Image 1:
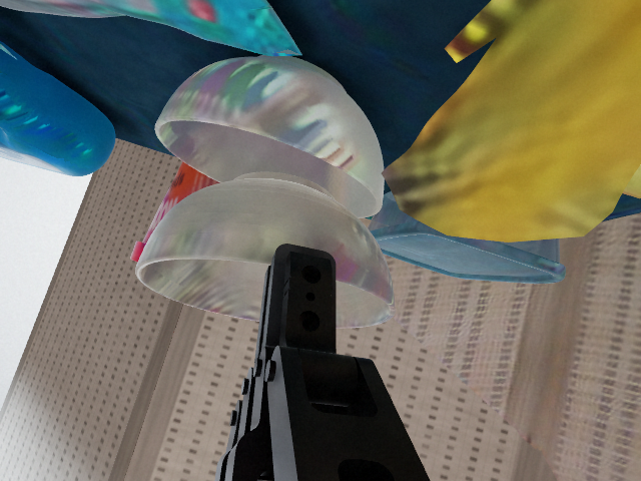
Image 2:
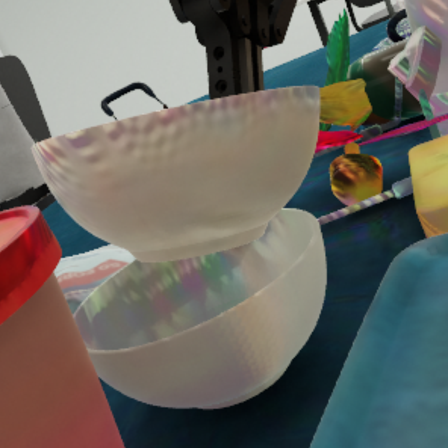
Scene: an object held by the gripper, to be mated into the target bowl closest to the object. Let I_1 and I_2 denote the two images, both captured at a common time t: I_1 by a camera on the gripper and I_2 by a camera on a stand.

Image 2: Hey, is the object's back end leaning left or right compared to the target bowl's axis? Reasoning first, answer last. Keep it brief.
Leading end at (200, 247)
50 mm back along its center line: (174, 133)
If it were straight, that would be at (150, 142)
The difference has a component of 26.1 px right
At about 2.4 px/mm, that's 26.1 / 2.4 = 10.9 mm
Its back end leans asin(10.9 / 50) = 13° that way, so its leading end points left
=> Right
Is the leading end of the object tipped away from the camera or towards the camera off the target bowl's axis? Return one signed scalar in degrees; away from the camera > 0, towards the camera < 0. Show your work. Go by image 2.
If it were straight, the object would be seen about 73° from end-on
It's seen about 83° from end-on
Its back end leans 83 - 73 = 10° away from the camera, so its leading end points towards the camera
=> -10
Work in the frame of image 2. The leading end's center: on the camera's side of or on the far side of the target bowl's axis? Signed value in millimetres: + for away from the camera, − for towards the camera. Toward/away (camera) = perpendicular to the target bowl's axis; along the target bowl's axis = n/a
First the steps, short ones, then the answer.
Image 2: leading end at (200, 247), target bowl at (188, 272)
Image 1: leading end at (284, 199), target bowl at (270, 177)
Let g be the gap along the axis, d the offset away from image 2's camera, and s the offset to the right in image 2
s ≈ 9.8 mm
In image 2 it looks 7.5 mm out along the axis: 0.95 g + 0.32 d - 0.01 s = 7.5
In image 1 it looks 10.5 mm across the axis (right is positive): -0.56 d + 0.83 s = 10.5
Solving: g = 9.4 mm, d = -4.2 mm
=> -4.2
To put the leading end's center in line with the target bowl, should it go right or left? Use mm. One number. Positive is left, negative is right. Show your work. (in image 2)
Leading end at (200, 247), target bowl at (188, 272)
Gap along the axis ≈ 9.4 mm
Pushed straight in, it lands at (209, 265)
Its miss has a component of 22.3 px right
Scale that way ≈ 2.27 px/mm
Offset = 22.3 / 2.27 = 9.8 mm
=> 9.8
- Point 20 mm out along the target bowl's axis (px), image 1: (259, 212)
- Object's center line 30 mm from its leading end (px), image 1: (274, 251)
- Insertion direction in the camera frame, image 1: [0.28, -0.95, 0.14]
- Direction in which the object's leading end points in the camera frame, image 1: [0.14, -0.92, 0.38]
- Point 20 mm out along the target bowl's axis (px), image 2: (168, 233)
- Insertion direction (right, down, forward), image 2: [0.41, 0.86, 0.31]
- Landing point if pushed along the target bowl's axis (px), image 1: (289, 183)
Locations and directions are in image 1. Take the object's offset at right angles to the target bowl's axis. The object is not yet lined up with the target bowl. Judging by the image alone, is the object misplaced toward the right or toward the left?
Toward the right
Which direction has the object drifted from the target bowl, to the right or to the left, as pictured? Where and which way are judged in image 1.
It has drifted to the right.
